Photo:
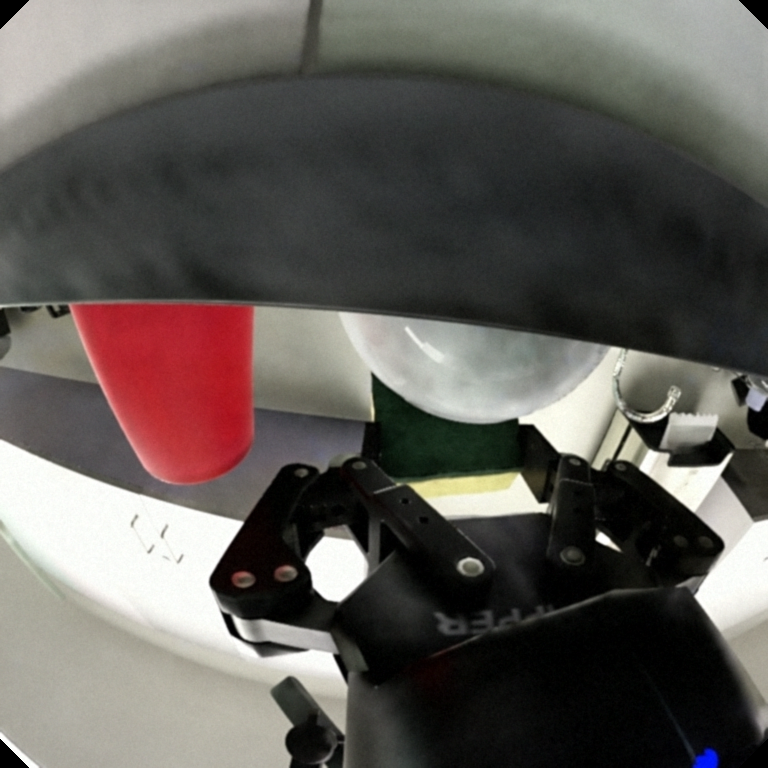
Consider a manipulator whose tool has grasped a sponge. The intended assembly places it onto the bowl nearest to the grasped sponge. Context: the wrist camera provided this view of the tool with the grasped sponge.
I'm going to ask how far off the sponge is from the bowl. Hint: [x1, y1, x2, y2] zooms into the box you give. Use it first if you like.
[290, 290, 550, 550]
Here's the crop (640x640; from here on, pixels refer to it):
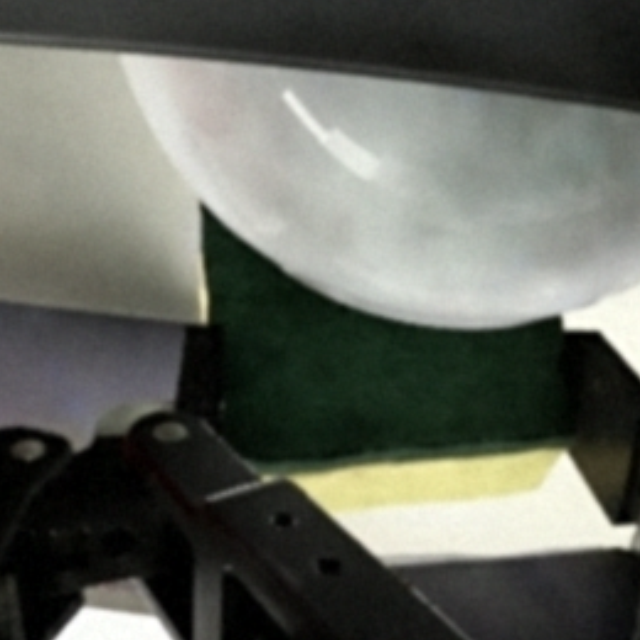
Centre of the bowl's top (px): (421, 225)
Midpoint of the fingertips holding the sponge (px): (389, 360)
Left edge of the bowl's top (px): (249, 193)
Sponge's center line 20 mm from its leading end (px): (367, 341)
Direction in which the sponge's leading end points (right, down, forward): [0.04, -0.70, -0.71]
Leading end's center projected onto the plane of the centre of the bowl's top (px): (399, 197)

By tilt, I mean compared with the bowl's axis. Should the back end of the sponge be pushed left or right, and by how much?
Right, 3°

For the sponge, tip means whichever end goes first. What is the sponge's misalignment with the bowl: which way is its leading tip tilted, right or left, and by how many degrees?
Right, 3 degrees

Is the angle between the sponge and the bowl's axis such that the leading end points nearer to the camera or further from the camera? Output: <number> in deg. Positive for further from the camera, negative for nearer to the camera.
-16

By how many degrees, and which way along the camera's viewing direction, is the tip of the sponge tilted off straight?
16° toward the camera

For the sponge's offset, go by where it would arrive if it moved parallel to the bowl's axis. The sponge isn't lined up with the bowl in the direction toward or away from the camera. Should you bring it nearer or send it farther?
Nearer

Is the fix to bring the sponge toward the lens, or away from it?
Toward the lens, 9.8 mm.

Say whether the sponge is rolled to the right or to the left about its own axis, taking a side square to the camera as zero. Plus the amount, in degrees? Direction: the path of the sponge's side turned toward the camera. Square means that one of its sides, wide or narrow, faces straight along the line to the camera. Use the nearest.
Right, 21 degrees
